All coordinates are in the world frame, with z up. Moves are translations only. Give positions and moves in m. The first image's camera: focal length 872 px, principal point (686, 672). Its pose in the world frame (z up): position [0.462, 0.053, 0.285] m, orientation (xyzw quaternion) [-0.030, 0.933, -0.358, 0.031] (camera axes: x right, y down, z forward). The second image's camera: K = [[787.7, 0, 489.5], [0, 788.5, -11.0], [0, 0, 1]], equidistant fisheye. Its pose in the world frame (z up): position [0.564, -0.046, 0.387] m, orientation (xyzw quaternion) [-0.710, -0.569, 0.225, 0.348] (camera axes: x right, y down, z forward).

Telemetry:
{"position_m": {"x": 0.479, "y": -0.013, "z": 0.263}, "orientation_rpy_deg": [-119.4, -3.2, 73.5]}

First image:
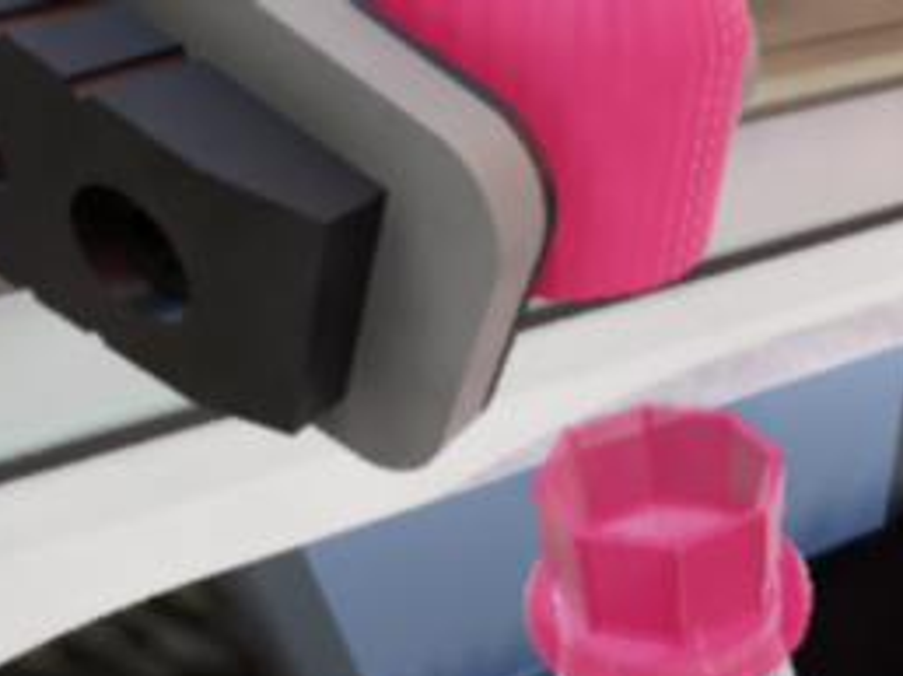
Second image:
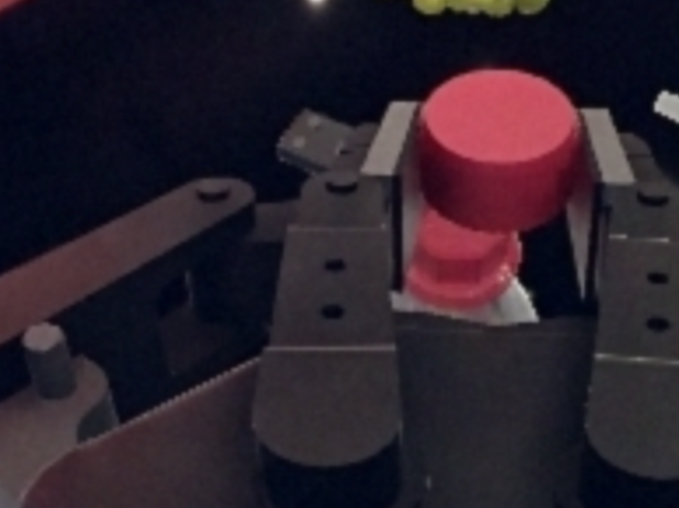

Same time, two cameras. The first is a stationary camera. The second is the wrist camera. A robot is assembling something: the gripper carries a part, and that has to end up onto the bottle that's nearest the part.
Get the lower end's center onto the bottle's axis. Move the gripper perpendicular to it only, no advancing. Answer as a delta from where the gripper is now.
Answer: {"x": -0.009, "y": -0.004, "z": 0.000}

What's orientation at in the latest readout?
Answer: [-119.4, -3.2, 73.5]
